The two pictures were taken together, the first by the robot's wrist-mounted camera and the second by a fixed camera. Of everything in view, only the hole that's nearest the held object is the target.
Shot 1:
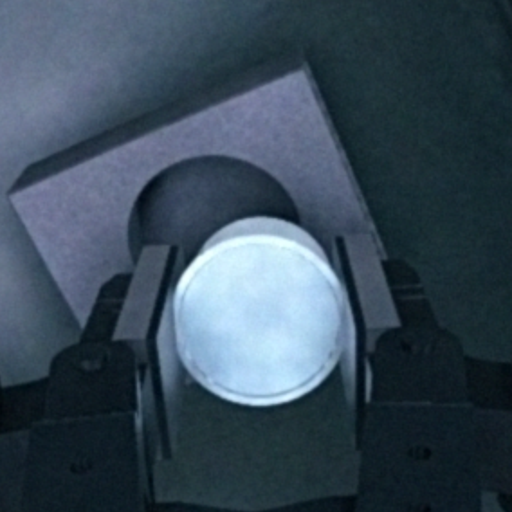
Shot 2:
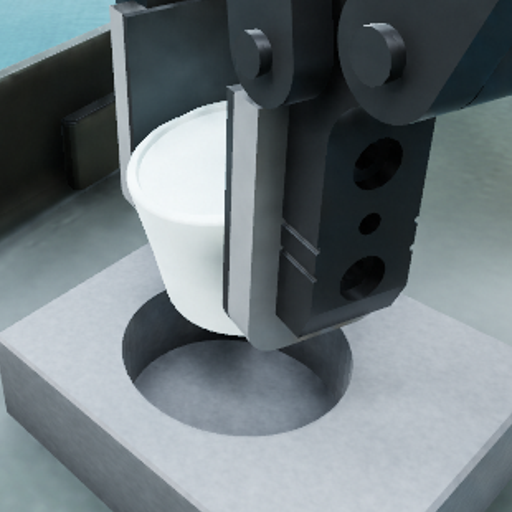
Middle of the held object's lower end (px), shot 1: (261, 286)
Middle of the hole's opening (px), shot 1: (214, 239)
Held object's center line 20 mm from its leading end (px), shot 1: (259, 316)
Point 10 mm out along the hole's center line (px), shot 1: (211, 260)
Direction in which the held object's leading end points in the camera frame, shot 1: [0.05, -0.20, 0.98]
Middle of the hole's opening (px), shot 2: (233, 347)
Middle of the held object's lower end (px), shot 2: (250, 272)
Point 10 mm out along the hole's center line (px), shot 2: (235, 296)
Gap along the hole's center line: 5 mm
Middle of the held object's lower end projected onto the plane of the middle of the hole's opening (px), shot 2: (249, 298)
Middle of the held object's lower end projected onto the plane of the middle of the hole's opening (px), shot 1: (261, 274)
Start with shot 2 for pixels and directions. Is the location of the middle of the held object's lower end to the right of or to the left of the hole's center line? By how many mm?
Right, 2 mm
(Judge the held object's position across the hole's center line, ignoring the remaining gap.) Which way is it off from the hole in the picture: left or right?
Right
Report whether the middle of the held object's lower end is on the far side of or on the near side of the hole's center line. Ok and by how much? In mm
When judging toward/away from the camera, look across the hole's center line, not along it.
Far side, 12 mm
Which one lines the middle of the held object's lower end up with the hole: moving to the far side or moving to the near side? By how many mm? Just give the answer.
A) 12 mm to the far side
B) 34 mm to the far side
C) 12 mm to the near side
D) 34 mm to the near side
C
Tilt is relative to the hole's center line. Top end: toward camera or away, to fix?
away
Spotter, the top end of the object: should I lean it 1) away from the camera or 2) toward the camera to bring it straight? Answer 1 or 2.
1
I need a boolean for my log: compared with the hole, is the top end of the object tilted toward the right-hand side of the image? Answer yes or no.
no
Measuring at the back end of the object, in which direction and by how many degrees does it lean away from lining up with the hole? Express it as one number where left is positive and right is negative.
+10.2°
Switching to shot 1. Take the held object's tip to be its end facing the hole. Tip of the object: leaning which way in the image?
Right
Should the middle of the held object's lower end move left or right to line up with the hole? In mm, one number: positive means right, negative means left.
-10
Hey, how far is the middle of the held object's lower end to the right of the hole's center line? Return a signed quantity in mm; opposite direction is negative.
10
